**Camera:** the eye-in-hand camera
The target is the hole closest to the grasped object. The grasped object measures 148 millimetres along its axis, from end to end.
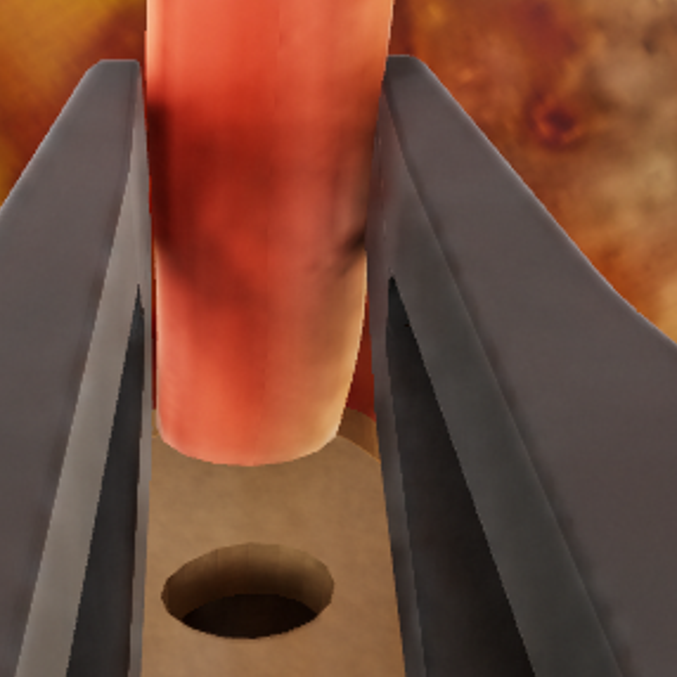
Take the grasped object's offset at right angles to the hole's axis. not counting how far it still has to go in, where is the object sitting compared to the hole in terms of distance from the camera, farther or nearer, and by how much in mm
farther, 5.1 mm
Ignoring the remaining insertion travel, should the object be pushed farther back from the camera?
No.
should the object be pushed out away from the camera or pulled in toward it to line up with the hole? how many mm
pulled in toward the camera, 5.1 mm
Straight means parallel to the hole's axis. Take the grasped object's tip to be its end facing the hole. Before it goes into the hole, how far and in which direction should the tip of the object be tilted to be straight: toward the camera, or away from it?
4° away from the camera
